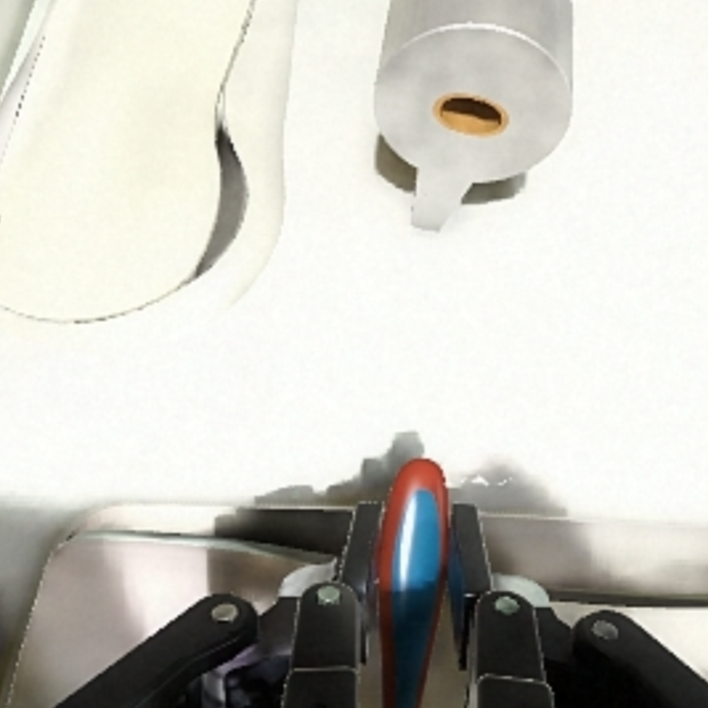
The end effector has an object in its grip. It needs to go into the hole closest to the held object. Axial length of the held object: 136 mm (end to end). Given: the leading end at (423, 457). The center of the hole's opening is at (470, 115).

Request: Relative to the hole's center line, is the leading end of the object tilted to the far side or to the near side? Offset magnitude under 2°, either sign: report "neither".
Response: Near side
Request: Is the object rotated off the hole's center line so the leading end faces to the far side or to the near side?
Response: Near side
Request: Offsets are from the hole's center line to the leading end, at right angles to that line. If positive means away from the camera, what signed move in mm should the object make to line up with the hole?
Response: +11.6 mm
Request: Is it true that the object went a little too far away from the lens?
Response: No
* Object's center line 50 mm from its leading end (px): (405, 643)
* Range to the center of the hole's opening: 25.5 cm
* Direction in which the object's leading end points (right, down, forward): [0.10, -0.99, 0.09]
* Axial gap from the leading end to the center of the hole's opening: 137.7 mm
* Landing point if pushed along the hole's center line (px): (462, 89)
